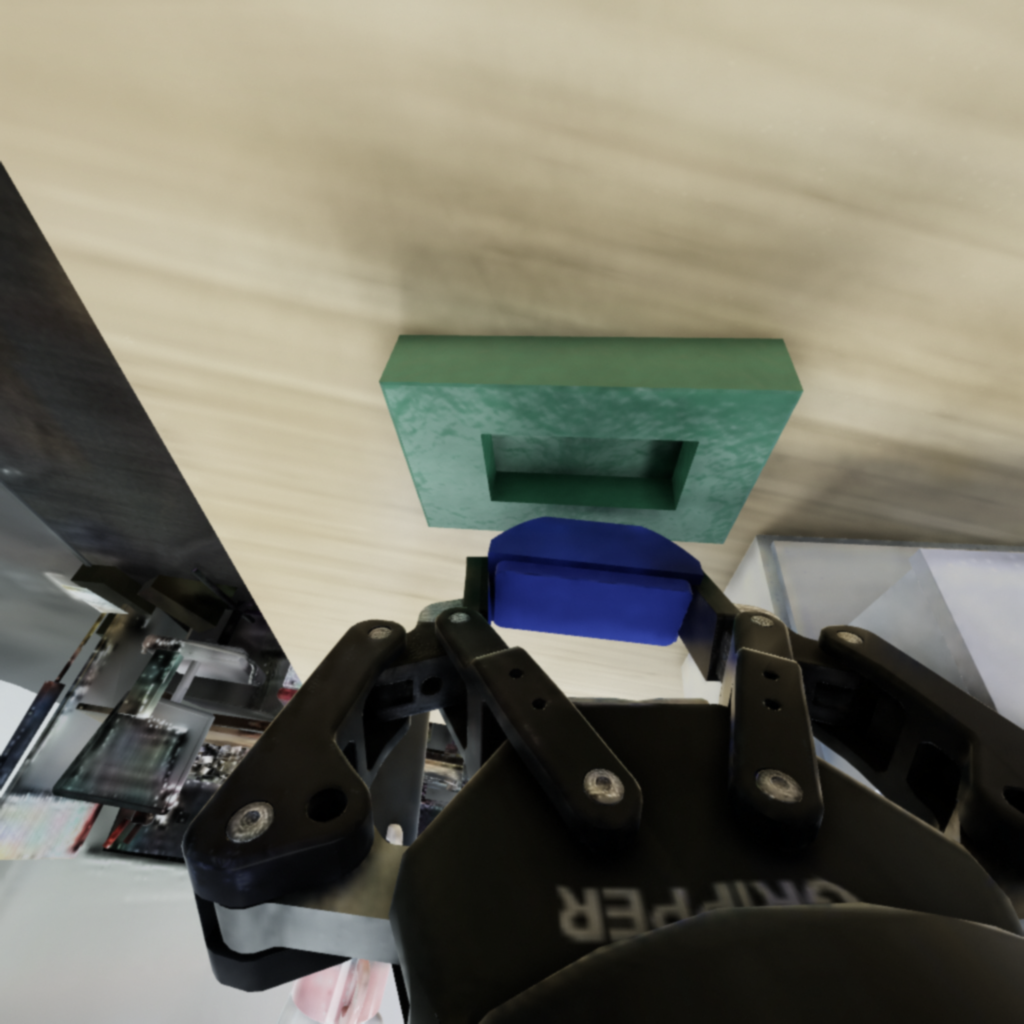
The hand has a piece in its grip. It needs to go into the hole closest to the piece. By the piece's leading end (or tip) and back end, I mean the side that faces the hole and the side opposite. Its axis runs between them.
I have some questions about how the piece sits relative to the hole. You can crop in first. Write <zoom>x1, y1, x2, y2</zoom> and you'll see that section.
<zoom>350, 260, 820, 730</zoom>
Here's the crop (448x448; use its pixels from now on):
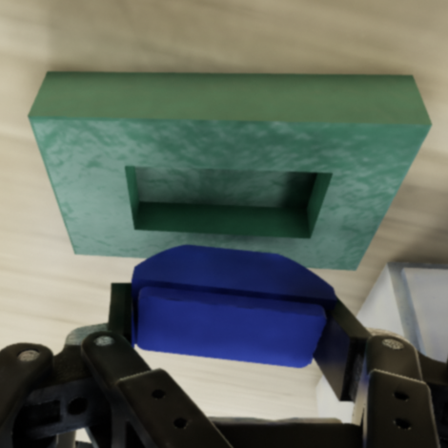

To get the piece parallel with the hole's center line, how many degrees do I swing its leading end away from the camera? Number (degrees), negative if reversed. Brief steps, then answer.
If it were straight, the piece would be seen about 58° from end-on
It's seen about 43° from end-on
Its back end leans 58 - 43 = 15° towards the camera, so its leading end points away from the camera
Answer: -15

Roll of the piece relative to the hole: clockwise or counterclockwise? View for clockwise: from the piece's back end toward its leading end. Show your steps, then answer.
Across its leading end, its midline runs from (173, 277) to (277, 288)
Matched to the hole, that would run from (172, 280) to (278, 285)
So it's rolled about 5° clockwise
Answer: Clockwise

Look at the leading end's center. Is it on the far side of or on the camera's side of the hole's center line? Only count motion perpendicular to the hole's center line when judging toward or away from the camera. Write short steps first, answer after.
Leading end at (225, 282), hole at (222, 204)
Gap along the axis ≈ 14.9 mm
Pushed straight in, it lands at (225, 250)
Its miss has a component of 45.4 px away from the camera
Scale that way ≈ 1.73 px/mm
Offset = 45.4 / 1.73 = 26.2 mm
Answer: Far side

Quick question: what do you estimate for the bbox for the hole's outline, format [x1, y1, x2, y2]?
[124, 165, 333, 238]

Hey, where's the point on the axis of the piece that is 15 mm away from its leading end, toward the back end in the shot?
(225, 313)

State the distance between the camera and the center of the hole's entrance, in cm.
15.7 cm

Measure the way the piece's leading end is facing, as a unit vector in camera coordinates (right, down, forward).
[0.10, -0.62, 0.78]

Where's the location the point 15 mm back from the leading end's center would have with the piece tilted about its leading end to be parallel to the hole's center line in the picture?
(224, 319)

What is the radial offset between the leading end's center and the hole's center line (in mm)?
26.3

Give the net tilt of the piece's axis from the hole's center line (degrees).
15
